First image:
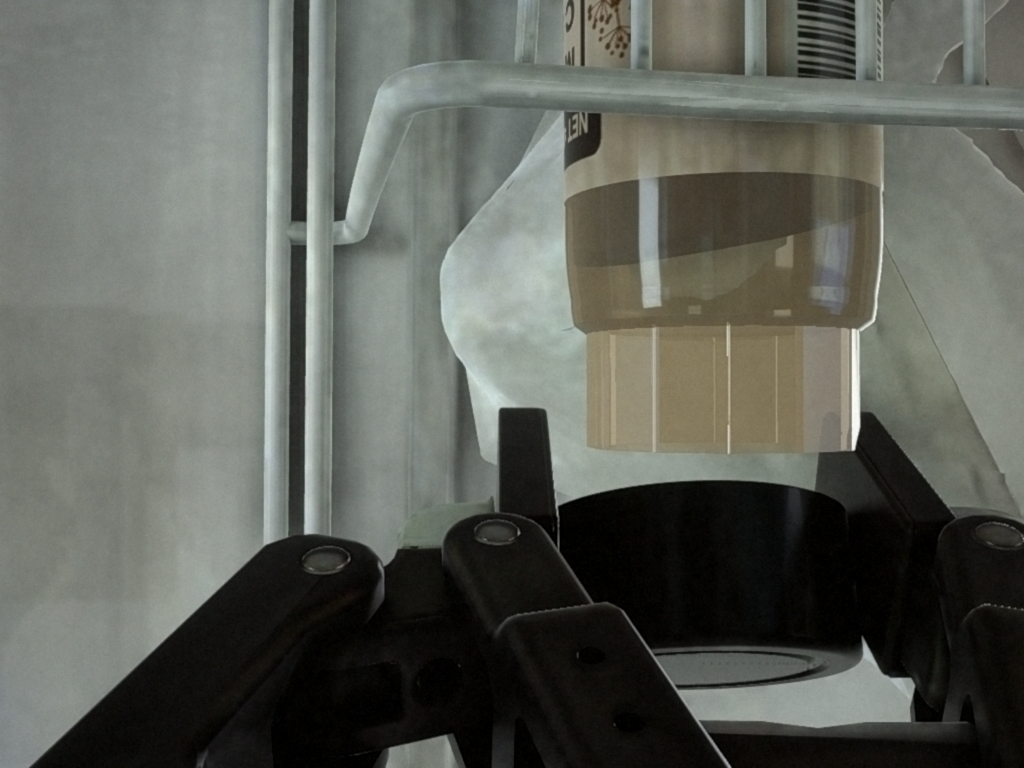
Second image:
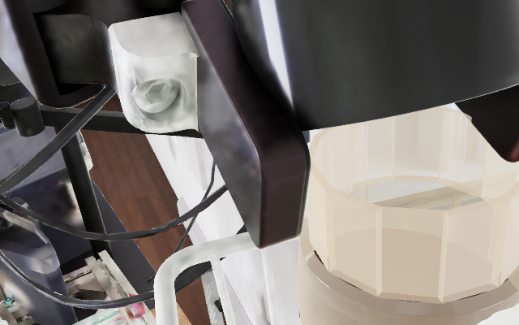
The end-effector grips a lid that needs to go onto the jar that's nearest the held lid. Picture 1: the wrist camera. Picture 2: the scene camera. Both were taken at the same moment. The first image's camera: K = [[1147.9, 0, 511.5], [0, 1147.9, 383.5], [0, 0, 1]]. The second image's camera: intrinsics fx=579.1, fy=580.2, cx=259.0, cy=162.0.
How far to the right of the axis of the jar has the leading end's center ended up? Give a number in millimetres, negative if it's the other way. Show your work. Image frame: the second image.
Leading end at (394, 99), jar at (414, 150)
Gap along the axis ≈ 10.9 mm
Pushed straight on, it lands at (393, 158)
Its miss has a component of 21.0 px to the left
Scale that way ≈ 6.09 px/mm
Offset = 21.0 / 6.09 = 3.4 mm
Answer: -3.4
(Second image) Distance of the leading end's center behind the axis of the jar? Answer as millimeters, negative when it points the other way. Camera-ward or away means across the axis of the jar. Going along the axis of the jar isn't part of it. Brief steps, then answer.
The second image: leading end at (394, 99), jar at (414, 150)
The first image: leading end at (687, 524), jar at (720, 448)
Let g be the gap along the axis, d the offset away from the second image's camera, and s the offset to the right in the second image
s ≈ -3.4 mm
In the second image it looks 8.1 mm out along the axis: 0.87 g + 0.49 d + 0.01 s = 8.1
In the first image it looks -4.5 mm across the axis (right is positive): 0.72 d + 0.7 s = -4.5
Solving: g = 11.0 mm, d = -2.9 mm
Answer: -2.9
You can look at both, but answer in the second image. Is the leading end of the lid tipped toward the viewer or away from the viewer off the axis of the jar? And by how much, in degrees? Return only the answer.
Toward, 19°
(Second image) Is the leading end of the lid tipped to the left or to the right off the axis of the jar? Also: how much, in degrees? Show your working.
Leading end at (394, 99)
10 mm back along its center line: (381, 36)
If it were straight, that would be at (394, 37)
The difference has a component of 13.5 px to the left
At about 6.7 px/mm, that's 13.5 / 6.7 = 2.0 mm
Its back end leans asin(2.0 / 10) = 12° that way, so its leading end points to the right
Answer: Right, 12°
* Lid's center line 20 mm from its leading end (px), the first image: (697, 667)
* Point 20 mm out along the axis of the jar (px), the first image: (719, 589)
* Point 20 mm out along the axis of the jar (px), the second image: (418, 36)
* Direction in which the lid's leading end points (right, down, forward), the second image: [0.23, 0.96, 0.15]
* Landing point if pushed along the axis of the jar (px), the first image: (688, 448)
